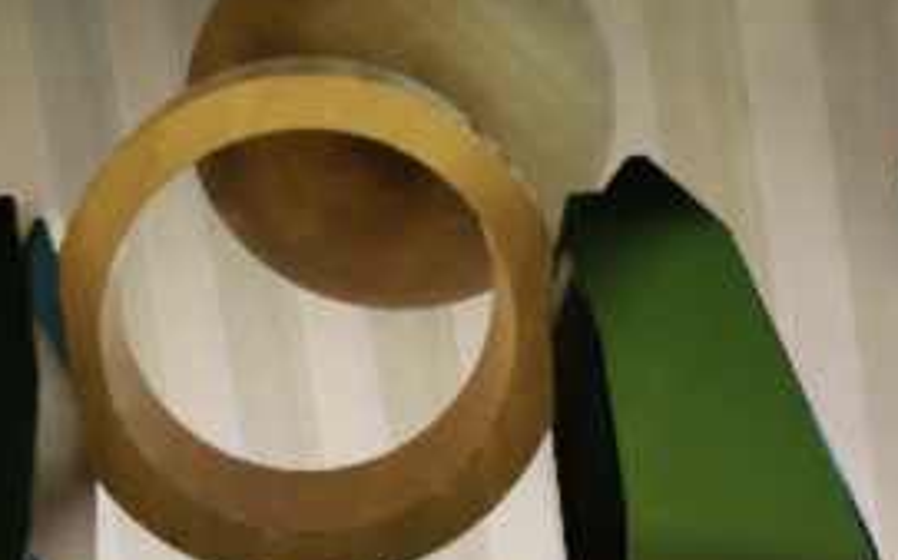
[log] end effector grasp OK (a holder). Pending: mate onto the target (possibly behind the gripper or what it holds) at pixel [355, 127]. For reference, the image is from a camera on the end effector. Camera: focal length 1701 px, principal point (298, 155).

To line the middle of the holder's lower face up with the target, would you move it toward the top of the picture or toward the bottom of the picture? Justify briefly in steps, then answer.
Leading end at (306, 291), target at (355, 127)
Gap along the axis ≈ 4.6 mm
Pushed straight on, it lands at (318, 280)
Its miss has a component of 154.0 px toward the bottom of the picture
Scale that way ≈ 11.15 px/mm
Offset = 154.0 / 11.15 = 13.8 mm
Answer: up
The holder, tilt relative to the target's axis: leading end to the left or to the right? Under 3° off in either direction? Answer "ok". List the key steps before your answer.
Leading end at (306, 291)
10 mm back along its center line: (307, 318)
If it were straight, that would be at (279, 317)
The difference has a component of 27.3 px to the right
At about 12.06 px/mm, that's 27.3 / 12.06 = 2.3 mm
Its back end leans asin(2.3 / 10) = 13° that way, so its leading end points to the left
Answer: left
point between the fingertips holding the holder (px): (298, 217)
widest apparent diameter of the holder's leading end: 472 px
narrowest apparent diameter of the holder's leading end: 459 px
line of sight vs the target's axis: 13°
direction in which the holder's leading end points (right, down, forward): [0.00, -0.14, 0.99]
